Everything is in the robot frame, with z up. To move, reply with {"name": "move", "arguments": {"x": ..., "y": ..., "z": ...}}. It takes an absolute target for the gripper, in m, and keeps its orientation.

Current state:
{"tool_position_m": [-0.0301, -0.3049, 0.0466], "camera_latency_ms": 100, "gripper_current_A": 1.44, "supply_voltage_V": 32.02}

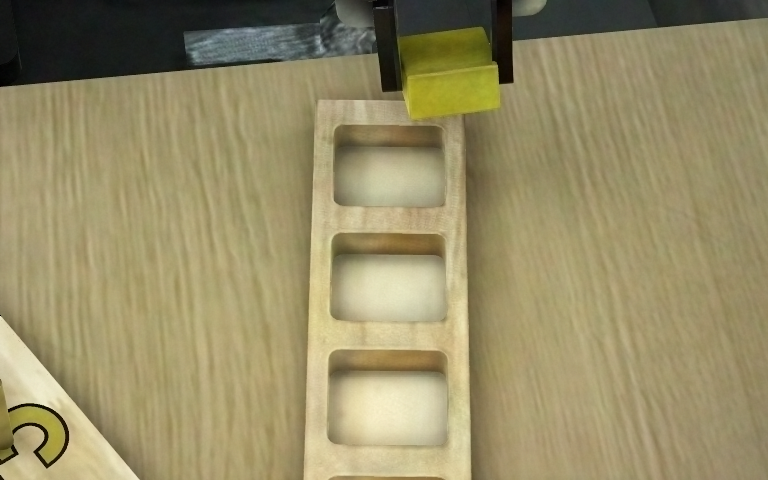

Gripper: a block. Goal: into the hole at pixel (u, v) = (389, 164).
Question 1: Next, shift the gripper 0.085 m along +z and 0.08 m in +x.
{"name": "move", "arguments": {"x": 0.0499, "y": -0.3049, "z": 0.1316}}

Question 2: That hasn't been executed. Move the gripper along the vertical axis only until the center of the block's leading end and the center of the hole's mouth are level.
{"name": "move", "arguments": {"x": -0.0301, "y": -0.3049, "z": 0.0190}}
